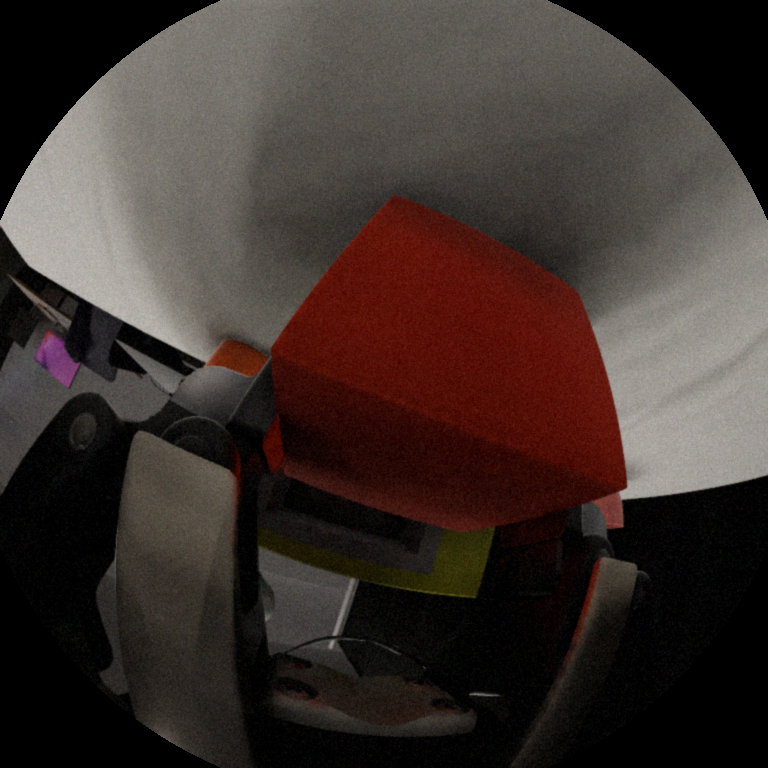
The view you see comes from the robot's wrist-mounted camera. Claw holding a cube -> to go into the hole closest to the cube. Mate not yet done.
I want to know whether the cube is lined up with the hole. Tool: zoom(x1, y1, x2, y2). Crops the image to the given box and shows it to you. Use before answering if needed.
zoom(160, 160, 630, 630)
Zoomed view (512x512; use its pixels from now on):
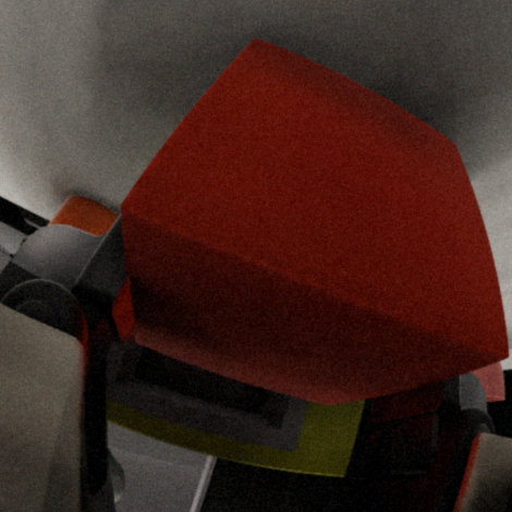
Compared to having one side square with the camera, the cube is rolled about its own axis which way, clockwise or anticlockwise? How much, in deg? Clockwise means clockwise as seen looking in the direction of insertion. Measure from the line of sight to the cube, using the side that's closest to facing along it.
22° anticlockwise
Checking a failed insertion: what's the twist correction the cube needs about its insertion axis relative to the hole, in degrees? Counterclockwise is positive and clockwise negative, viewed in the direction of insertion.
2°
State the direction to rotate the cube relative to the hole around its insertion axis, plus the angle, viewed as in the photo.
counterclockwise, 2°
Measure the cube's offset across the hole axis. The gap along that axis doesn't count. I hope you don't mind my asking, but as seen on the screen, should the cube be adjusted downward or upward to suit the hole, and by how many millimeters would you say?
Downward, 9 mm
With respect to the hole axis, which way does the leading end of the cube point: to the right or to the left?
Left
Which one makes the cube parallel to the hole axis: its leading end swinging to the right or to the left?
Right
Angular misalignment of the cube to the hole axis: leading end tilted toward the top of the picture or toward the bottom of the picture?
Down
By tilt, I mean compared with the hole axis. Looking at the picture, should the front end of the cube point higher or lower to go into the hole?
higher
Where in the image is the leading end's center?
[262, 291]
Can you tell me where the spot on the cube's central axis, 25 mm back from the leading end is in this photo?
[299, 246]
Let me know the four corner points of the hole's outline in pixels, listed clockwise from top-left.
[171, 230], [317, 278], [280, 429], [115, 380]
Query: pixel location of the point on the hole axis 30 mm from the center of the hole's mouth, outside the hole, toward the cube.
[235, 315]
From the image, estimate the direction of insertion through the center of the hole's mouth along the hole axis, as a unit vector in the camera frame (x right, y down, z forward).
[-0.16, 0.37, 0.92]
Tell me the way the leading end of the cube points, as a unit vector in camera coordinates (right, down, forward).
[-0.28, 0.51, 0.81]
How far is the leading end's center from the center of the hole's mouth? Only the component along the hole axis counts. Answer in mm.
Unclear from nearly end-on: probably 13 to 24 mm. A look from the side would help.
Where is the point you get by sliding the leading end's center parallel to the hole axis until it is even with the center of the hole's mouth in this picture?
[252, 302]
